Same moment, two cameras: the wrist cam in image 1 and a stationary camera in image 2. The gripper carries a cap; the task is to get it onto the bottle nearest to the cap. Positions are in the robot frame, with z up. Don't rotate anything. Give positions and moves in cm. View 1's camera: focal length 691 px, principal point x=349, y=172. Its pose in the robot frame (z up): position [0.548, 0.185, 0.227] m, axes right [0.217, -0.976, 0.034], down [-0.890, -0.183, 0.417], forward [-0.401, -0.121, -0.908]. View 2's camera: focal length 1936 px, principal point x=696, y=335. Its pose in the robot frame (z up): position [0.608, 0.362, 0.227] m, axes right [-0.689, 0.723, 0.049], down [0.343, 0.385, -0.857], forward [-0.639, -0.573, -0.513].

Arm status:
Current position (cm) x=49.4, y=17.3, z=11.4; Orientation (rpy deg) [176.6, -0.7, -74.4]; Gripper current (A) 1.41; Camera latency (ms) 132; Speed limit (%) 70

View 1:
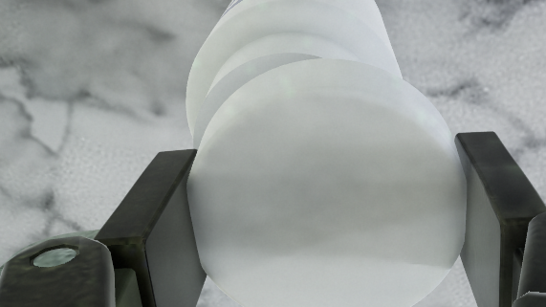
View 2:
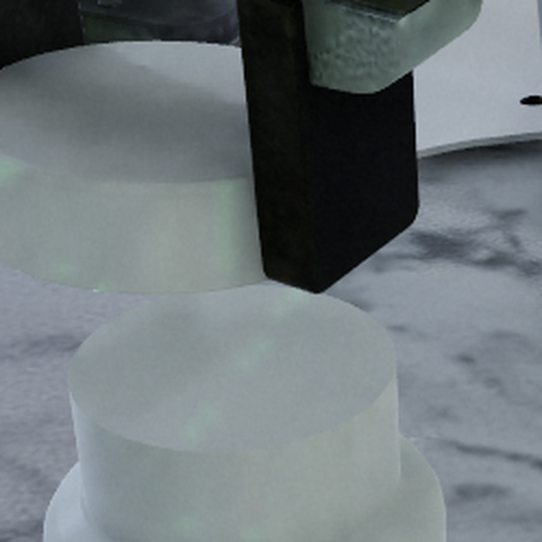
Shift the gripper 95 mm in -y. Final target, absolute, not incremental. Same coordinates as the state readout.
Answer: x=49.4, y=7.8, z=11.4
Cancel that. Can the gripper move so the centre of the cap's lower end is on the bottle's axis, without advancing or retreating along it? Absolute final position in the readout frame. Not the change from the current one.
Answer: x=49.1, y=18.0, z=11.4
